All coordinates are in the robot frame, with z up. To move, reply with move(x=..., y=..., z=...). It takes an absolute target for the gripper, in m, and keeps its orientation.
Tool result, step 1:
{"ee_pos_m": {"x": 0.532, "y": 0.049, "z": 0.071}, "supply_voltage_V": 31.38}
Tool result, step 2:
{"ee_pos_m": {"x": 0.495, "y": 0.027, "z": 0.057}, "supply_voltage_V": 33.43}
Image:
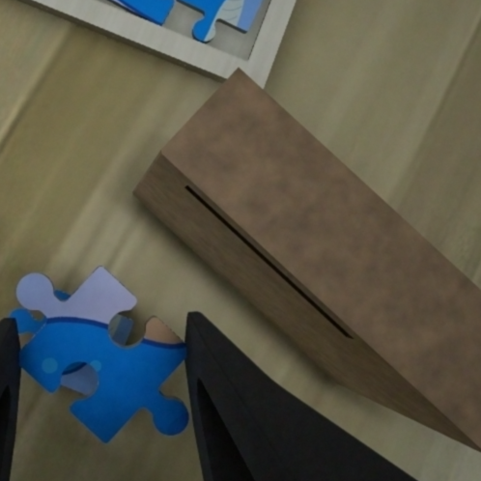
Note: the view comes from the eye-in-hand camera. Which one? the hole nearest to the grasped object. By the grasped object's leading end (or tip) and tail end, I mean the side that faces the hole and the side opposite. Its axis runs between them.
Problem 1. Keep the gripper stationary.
move(x=0.495, y=0.027, z=0.057)
